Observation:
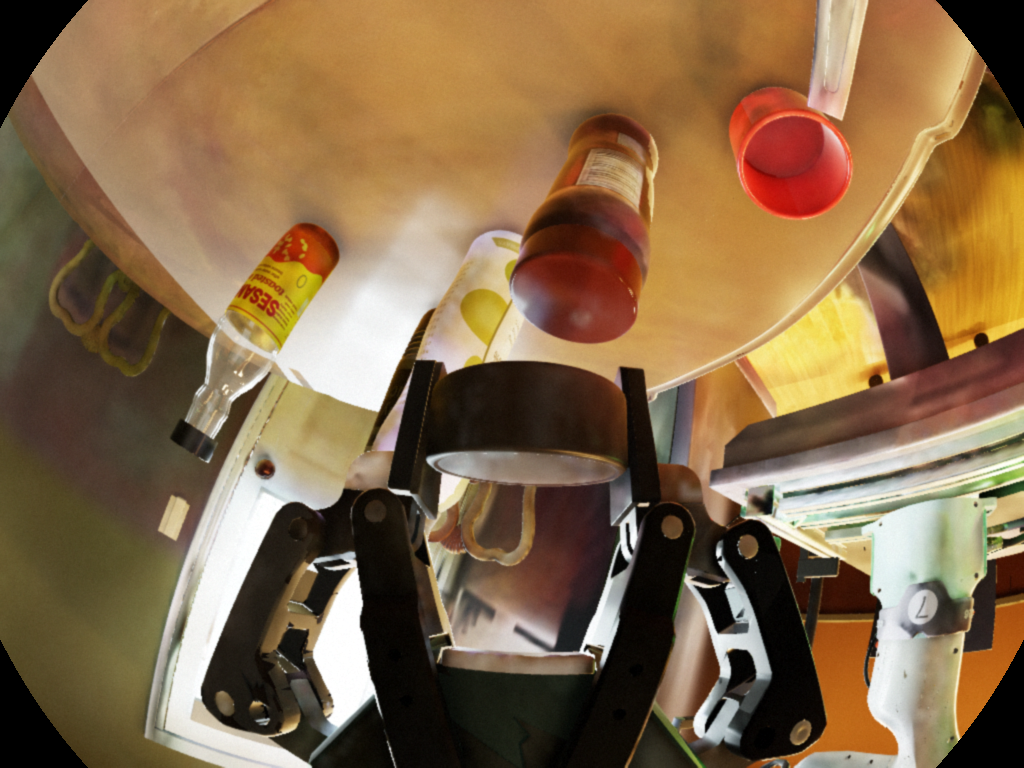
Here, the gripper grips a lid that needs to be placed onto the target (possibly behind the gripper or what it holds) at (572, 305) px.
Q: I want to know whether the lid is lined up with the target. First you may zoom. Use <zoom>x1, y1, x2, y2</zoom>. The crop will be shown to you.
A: <zoom>330, 170, 690, 530</zoom>
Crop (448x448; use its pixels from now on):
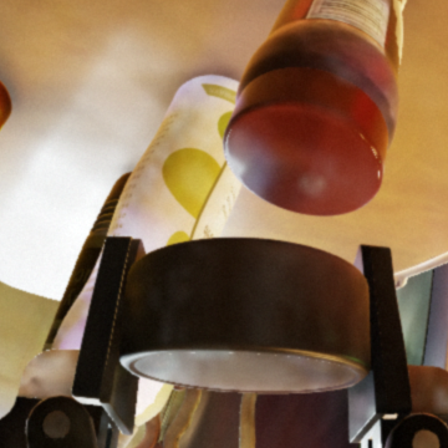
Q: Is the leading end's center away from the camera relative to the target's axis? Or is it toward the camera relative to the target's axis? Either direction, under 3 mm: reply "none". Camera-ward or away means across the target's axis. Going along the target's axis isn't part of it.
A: none
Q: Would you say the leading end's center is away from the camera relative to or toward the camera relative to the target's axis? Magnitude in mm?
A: 0.0 mm
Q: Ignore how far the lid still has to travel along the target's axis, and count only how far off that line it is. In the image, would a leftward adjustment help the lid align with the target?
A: No
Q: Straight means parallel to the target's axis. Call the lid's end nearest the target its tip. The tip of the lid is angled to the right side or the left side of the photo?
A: It is angled to the left side.
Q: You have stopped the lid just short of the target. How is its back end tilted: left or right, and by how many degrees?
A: Right, 14°
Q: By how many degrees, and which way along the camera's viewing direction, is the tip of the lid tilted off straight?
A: 5° toward the camera
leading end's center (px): [248, 287]
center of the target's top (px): [301, 168]
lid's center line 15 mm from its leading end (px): [245, 358]
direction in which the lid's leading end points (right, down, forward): [0.05, -0.93, 0.38]
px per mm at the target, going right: 4.1
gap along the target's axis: 35.0 mm
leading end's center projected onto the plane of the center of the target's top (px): [287, 164]
